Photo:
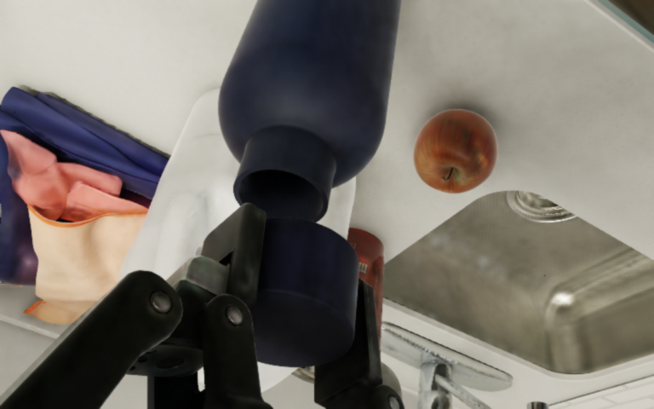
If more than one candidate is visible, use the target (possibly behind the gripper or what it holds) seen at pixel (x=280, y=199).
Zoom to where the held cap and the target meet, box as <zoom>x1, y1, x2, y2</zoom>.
<zoom>120, 0, 470, 350</zoom>
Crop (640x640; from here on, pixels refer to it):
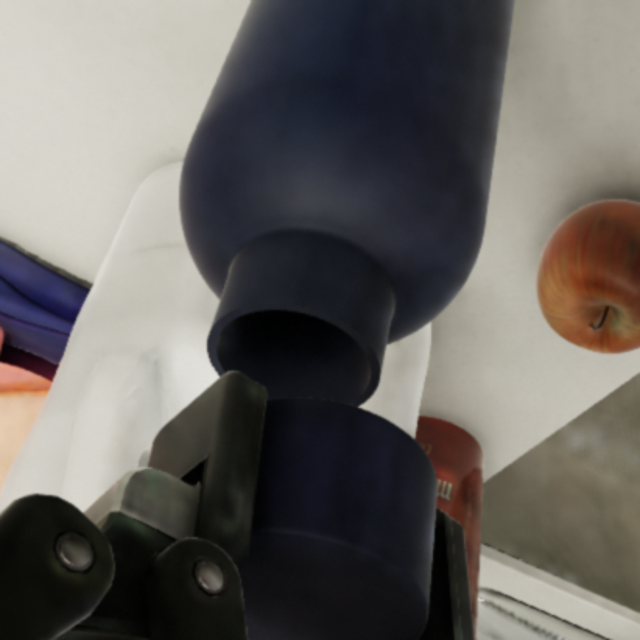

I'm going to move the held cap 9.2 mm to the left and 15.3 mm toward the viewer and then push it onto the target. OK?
Not yet. That move goes the wrong way. Swing the held cap's back end 2° to the left and 5° away from the viewer, pivoting on its leading end. Shift the held cap 9.2 mm to the left and 15.3 mm away from the viewer. Then guide it straight on.

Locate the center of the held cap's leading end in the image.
(315,476)

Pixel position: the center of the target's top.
(293,364)

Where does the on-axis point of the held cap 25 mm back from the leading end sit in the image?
(293,602)

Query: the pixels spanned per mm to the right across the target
4.8

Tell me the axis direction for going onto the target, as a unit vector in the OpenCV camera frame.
[0.15, -0.77, 0.62]

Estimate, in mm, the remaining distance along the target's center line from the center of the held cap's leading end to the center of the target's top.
34.6 mm

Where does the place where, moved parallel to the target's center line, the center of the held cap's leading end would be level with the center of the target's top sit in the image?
(349,328)

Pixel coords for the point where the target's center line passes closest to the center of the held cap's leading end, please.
(255,506)

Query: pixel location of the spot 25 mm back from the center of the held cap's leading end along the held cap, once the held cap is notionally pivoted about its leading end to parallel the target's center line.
(285,607)
